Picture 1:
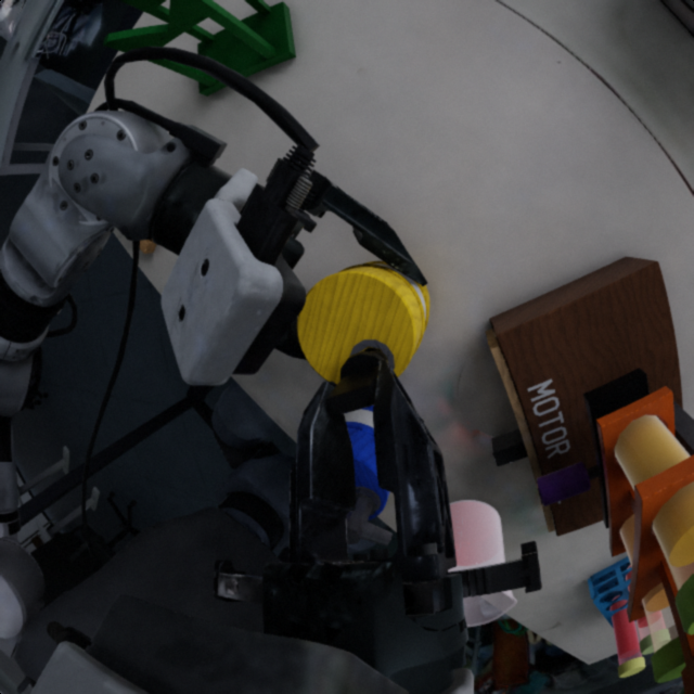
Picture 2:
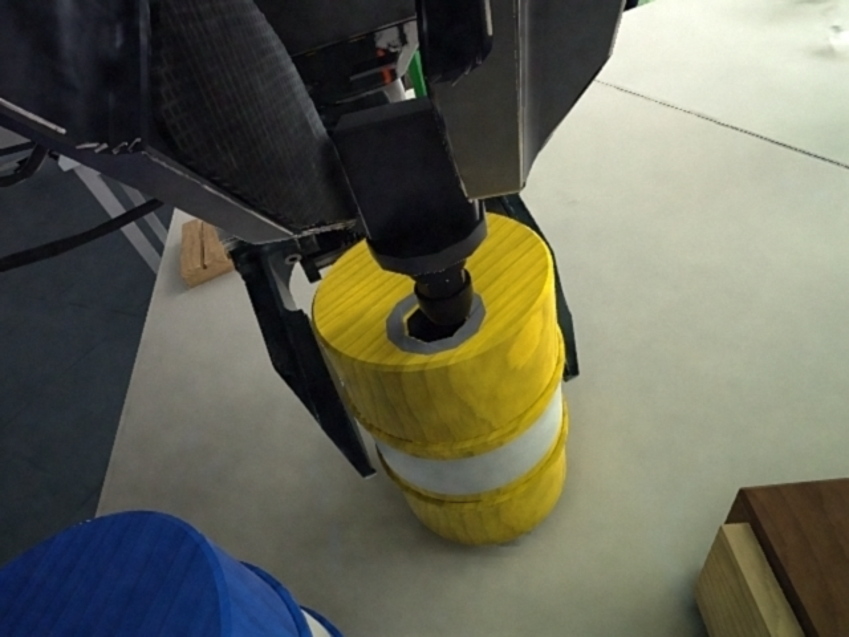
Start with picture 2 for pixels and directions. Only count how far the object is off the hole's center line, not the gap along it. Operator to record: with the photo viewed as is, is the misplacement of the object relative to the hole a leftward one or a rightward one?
Rightward

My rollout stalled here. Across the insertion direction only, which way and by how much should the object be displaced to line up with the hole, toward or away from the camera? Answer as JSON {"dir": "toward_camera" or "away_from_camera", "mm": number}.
{"dir": "away_from_camera", "mm": 1}

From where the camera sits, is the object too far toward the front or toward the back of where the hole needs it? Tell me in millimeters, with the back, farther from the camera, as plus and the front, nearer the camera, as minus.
-1 mm
